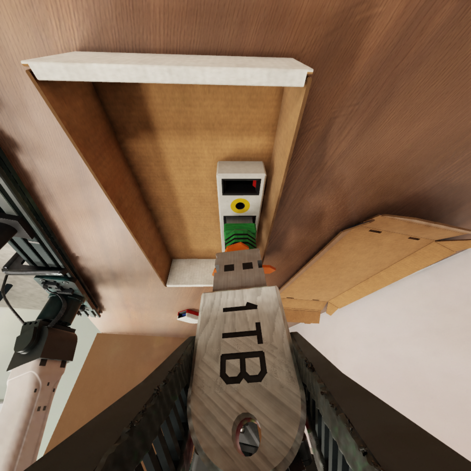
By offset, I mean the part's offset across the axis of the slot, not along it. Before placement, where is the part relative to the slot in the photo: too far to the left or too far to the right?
It's too far to the left.
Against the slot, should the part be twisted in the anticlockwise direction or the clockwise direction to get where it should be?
clockwise
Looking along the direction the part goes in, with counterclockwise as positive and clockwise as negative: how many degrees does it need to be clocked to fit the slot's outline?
-8°
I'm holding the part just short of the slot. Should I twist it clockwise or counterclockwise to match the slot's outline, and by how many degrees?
Clockwise, 8 degrees.
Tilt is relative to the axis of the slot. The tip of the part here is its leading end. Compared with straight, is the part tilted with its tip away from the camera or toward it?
It's tilted with its tip away from the camera.
